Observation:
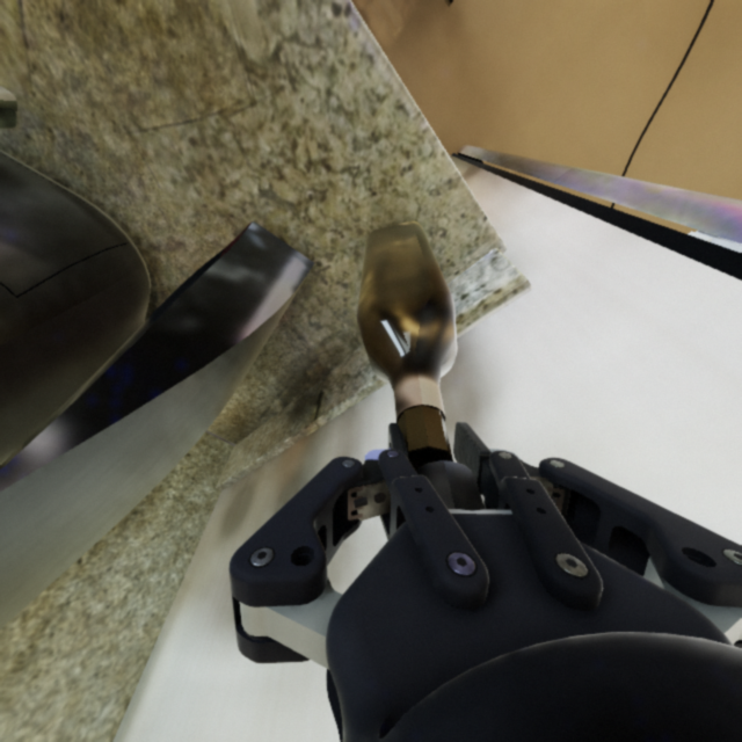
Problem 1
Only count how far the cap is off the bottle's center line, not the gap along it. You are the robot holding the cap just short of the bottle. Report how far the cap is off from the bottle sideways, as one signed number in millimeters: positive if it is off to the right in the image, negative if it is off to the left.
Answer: +5.1 mm
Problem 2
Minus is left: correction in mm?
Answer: -5.1 mm
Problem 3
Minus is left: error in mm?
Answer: 5.1 mm
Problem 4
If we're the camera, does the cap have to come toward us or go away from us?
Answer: toward us
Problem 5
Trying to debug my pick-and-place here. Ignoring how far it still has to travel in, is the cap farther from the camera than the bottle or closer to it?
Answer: Farther
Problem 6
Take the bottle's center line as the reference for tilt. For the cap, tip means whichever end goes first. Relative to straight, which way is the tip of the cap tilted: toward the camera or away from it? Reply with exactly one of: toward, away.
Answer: away
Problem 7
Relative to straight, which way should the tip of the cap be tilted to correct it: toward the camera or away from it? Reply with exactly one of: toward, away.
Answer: toward
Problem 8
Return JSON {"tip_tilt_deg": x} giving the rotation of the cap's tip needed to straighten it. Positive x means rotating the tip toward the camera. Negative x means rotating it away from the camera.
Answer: {"tip_tilt_deg": 5}
